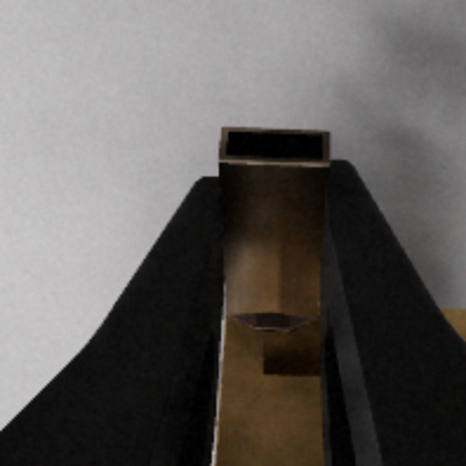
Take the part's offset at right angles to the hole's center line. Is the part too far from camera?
Yes

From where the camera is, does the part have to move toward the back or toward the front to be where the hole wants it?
front

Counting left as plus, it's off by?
5.6 mm

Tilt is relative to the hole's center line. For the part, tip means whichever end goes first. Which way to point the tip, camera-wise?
Toward the camera.
